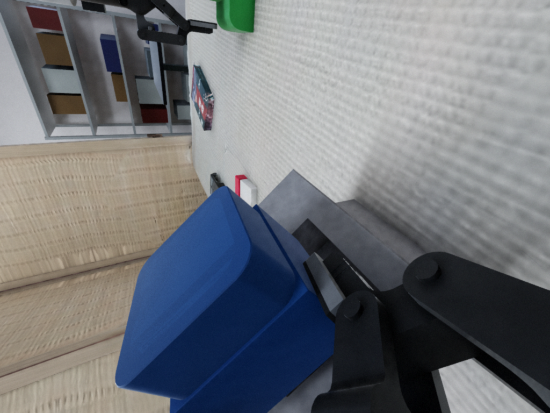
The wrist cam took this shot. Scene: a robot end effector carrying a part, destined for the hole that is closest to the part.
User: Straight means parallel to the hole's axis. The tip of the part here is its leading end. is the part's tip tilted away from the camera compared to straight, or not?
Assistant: no

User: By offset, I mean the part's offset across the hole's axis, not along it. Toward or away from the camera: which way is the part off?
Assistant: Away from the camera

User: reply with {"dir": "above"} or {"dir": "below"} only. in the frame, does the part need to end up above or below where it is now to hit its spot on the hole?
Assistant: {"dir": "above"}

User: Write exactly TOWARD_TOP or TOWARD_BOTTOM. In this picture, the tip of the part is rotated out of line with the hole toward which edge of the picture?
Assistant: TOWARD_BOTTOM

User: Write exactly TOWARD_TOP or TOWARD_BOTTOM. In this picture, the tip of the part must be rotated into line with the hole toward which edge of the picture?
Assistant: TOWARD_TOP

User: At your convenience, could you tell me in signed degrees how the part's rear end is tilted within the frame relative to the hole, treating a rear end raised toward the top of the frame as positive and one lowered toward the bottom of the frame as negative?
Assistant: +7.6°
